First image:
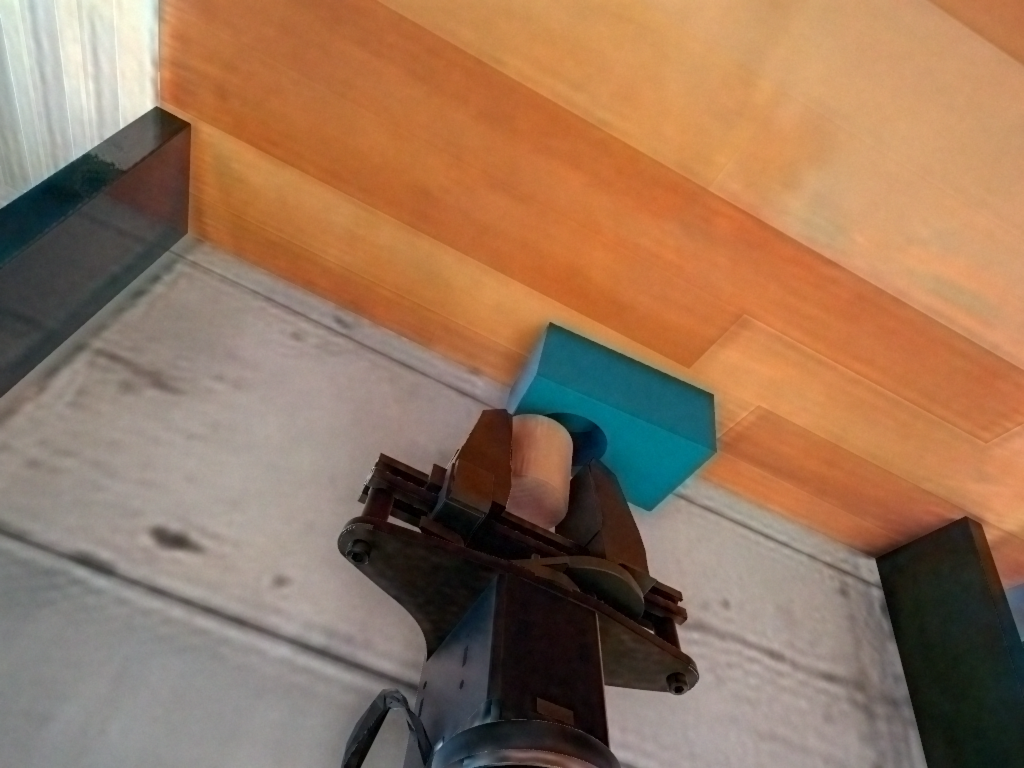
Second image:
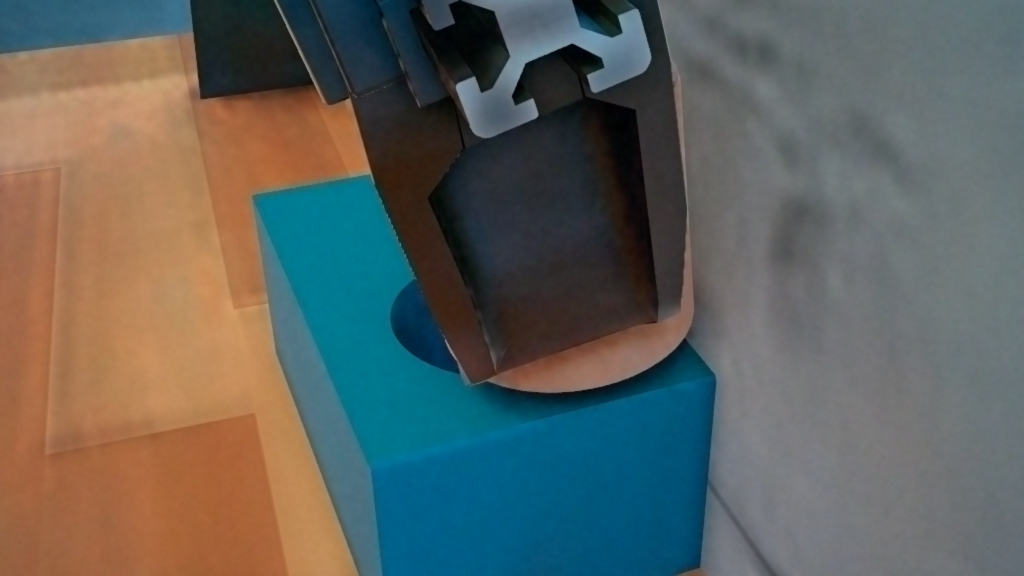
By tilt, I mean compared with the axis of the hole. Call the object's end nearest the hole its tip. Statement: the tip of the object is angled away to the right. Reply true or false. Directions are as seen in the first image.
false
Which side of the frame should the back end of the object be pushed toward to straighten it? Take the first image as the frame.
Left
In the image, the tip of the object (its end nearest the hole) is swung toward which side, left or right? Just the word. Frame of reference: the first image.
left
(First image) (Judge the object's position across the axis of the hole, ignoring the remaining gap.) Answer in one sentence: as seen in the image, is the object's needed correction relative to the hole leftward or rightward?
Its needed correction is rightward.
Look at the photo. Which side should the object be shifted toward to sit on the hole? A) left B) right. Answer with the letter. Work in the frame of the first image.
B
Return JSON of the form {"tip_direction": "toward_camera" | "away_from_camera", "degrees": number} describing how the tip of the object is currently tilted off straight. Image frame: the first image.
{"tip_direction": "away_from_camera", "degrees": 6}
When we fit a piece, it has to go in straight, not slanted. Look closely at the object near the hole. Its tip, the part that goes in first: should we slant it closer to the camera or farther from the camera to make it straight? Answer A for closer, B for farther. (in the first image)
A
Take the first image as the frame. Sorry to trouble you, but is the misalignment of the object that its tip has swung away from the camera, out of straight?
Yes
